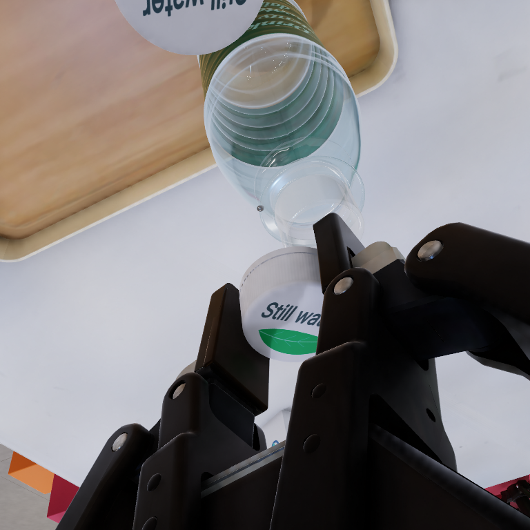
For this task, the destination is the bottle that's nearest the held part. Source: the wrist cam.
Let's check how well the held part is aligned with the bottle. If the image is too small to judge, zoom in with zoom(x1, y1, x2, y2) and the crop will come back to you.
zoom(170, 140, 400, 370)
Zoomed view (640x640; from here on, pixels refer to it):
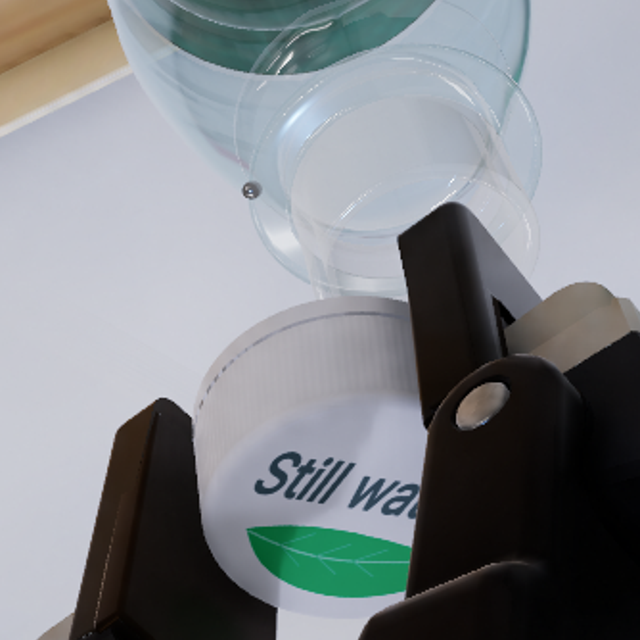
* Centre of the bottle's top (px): [427, 264]
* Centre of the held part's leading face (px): [344, 416]
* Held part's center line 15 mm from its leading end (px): [361, 516]
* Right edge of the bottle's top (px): [542, 228]
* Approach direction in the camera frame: [-0.14, -0.66, 0.74]
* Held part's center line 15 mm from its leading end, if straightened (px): [372, 521]
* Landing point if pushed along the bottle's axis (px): [328, 356]
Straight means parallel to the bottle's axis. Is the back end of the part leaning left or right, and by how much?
Left, 3°
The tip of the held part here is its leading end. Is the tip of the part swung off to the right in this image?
Yes.
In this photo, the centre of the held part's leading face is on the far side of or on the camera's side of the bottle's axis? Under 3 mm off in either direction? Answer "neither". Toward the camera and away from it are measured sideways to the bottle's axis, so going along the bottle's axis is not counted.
Far side
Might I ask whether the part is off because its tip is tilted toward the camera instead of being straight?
No
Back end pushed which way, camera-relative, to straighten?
Away from the camera.
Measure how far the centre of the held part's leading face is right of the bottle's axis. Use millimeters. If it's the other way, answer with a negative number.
-13.4
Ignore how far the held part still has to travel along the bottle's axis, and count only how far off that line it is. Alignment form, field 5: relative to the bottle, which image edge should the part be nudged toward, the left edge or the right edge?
Right edge
